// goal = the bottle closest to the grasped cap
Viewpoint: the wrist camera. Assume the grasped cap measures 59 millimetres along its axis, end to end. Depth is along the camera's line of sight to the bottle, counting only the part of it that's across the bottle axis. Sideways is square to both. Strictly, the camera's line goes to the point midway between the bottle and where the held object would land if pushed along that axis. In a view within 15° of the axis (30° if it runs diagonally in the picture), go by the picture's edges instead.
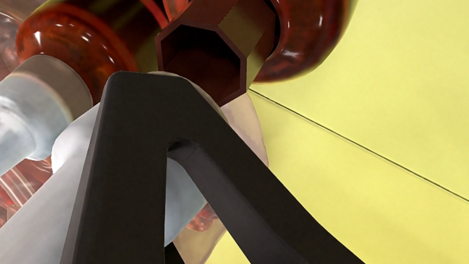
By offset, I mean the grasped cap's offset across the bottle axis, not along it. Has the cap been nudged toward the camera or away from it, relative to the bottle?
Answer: Away from it
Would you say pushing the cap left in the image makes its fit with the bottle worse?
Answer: No
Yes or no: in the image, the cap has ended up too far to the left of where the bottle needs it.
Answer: No
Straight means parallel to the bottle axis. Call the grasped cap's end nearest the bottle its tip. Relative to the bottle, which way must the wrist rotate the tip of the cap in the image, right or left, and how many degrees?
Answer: Left, 10 degrees
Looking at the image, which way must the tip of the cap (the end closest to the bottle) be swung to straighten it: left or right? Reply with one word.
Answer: left
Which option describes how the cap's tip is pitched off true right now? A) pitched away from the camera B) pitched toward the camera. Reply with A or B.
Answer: A
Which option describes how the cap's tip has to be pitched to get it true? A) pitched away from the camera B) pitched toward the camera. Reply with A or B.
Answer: B
